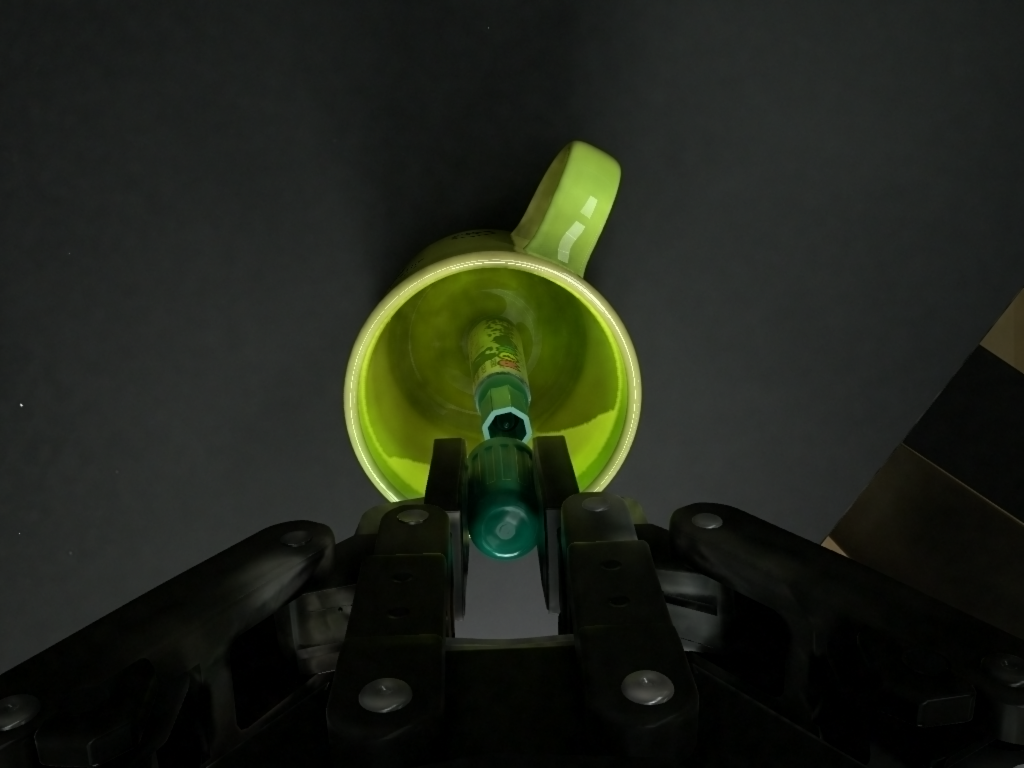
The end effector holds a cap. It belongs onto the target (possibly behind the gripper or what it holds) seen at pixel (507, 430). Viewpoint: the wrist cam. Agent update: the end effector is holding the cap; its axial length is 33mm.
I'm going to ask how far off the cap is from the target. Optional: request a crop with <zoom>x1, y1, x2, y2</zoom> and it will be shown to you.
<zoom>410, 380, 590, 560</zoom>
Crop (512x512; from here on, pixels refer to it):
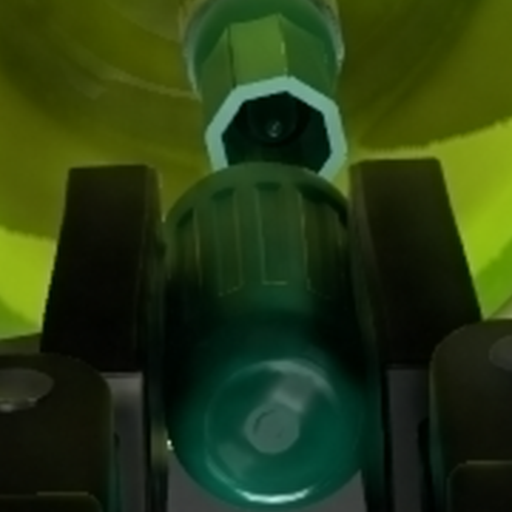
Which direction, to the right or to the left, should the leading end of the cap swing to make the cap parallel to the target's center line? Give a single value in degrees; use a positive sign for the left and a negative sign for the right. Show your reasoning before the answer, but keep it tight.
Leading end at [261, 261]
30 mm back along its center line: [274, 407]
If it were straight, that would be at [278, 411]
The difference has a component of 3.4 px to the left
At about 14.53 px/mm, that's 3.4 / 14.53 = 0.2 mm
Its tail end leans asin(0.2 / 30) = 0° that way
=> 0
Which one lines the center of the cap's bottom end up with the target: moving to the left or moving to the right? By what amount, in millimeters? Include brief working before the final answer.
Leading end at [261, 261], target at [276, 144]
Gap along the axis ≈ 25.3 mm
Pushed straight on, it lands at [251, 164]
Its miss has a component of 27.9 px to the left
Scale that way ≈ 11.11 px/mm
Offset = 27.9 / 11.11 = 2.5 mm
=> Right, 2.5 mm
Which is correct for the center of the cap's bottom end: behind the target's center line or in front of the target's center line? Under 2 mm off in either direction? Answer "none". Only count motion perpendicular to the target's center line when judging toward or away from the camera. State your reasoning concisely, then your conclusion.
Leading end at [261, 261], target at [276, 144]
Gap along the axis ≈ 25.3 mm
Pushed straight on, it lands at [251, 164]
Its miss has a component of 16.2 px away from the viewer
Scale that way ≈ 10.59 px/mm
Offset = 16.2 / 10.59 = 1.5 mm
=> none
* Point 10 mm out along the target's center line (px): [281, 179]
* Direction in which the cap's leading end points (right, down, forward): [-0.04, -0.24, 0.97]
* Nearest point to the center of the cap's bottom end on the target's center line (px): [290, 239]
